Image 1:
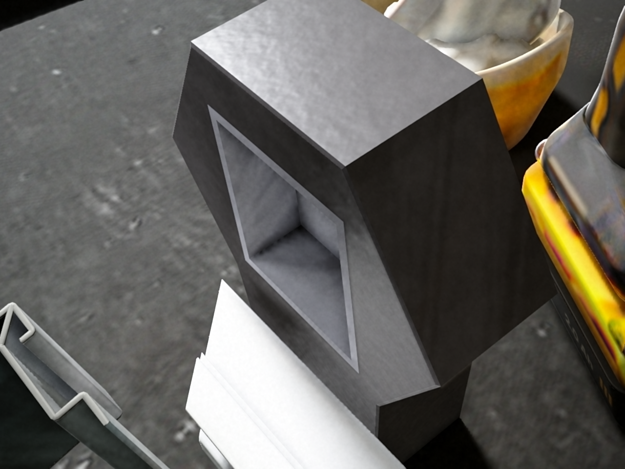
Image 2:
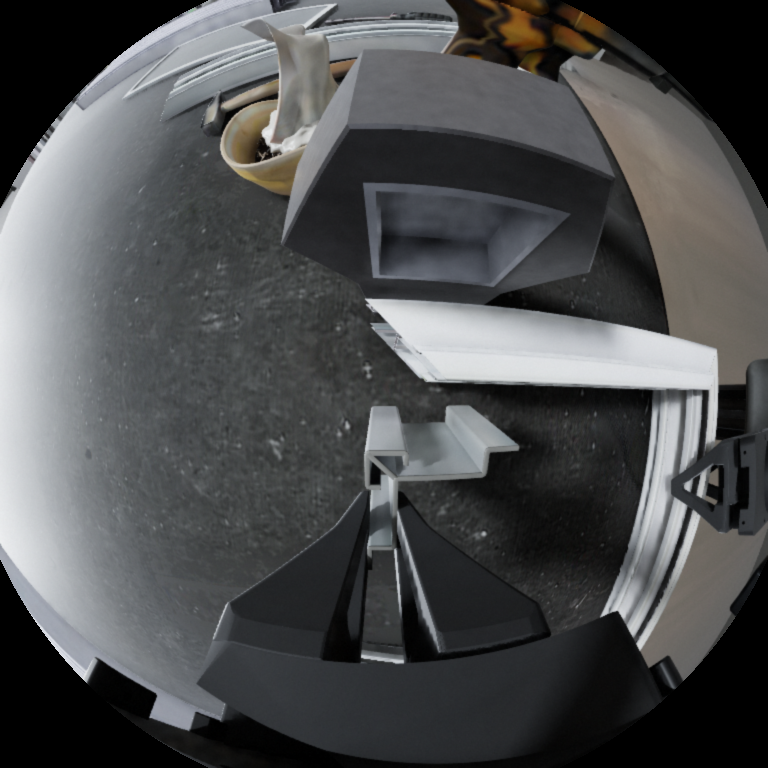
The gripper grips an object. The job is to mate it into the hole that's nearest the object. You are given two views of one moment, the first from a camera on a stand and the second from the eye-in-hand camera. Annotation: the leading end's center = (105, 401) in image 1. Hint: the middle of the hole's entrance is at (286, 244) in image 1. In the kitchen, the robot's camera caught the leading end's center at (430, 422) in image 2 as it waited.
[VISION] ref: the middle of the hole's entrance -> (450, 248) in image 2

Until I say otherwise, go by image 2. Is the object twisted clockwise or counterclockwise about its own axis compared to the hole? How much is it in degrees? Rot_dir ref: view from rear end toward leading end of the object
1° clockwise
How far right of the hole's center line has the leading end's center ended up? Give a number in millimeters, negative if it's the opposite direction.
-6.6
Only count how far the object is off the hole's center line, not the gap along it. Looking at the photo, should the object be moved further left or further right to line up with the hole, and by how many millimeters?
Further right, 6.6 mm
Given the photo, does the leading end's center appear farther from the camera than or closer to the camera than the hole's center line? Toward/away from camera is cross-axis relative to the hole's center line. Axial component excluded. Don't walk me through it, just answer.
farther
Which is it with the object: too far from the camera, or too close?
Too far from the camera, 17.6 mm.
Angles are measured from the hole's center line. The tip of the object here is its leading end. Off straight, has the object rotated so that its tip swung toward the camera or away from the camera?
Toward the camera
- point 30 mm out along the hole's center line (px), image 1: (198, 302)
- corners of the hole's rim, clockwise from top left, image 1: (216, 119), (336, 224), (351, 360), (249, 258)
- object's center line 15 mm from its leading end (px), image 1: (62, 439)
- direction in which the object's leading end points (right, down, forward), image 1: [0.73, -0.64, 0.23]
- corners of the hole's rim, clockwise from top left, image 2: (375, 191), (556, 217), (490, 283), (379, 275)
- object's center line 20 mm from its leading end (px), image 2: (428, 469)
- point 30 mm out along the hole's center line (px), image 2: (452, 329)
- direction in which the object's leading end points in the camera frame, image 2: [0.00, -0.99, -0.16]
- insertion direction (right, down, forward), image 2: [0.04, -1.00, 0.02]
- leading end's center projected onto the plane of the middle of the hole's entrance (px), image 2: (433, 267)
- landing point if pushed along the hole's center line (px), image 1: (287, 277)
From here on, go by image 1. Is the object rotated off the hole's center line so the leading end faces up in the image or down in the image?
up
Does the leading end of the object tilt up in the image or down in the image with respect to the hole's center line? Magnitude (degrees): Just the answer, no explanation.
7° up
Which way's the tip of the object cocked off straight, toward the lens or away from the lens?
Toward
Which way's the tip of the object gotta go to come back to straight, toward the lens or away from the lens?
Away
